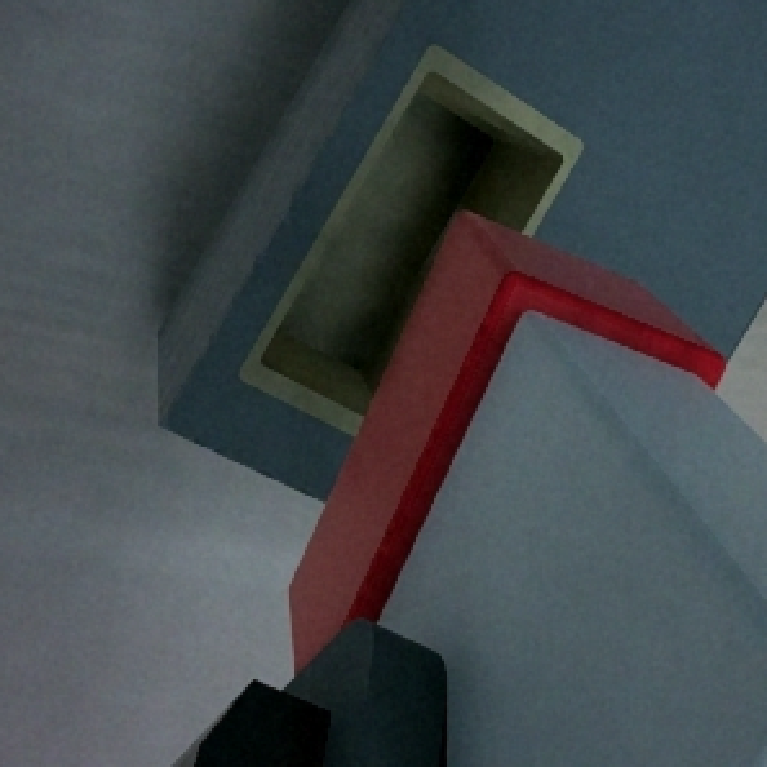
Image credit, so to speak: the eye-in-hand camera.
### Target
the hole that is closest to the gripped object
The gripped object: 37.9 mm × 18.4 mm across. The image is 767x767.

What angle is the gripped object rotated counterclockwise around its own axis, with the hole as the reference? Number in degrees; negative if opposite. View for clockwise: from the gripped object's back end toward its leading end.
8.2
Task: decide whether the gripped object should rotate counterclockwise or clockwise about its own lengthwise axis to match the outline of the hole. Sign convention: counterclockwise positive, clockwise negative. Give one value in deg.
-8.2
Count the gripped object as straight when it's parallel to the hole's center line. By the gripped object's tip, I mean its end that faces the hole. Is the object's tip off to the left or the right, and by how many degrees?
The right, 3.7°
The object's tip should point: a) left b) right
a
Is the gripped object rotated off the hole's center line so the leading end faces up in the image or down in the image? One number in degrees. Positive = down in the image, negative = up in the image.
-5.3
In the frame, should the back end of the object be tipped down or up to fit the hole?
up
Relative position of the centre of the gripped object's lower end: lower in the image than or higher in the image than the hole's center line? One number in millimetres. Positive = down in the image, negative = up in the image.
10.0
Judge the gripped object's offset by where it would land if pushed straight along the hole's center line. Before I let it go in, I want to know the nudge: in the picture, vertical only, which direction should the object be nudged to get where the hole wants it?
Up
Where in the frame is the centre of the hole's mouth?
(415,257)
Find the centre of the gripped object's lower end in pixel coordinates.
(463,438)
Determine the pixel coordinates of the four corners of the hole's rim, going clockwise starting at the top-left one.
(429,68), (566,157), (402,435), (257,362)
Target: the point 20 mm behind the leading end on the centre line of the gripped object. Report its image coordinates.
(511,542)
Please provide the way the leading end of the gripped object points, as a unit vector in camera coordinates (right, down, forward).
[-0.26, -0.32, 0.91]
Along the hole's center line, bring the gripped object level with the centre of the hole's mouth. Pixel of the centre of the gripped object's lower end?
(386,343)
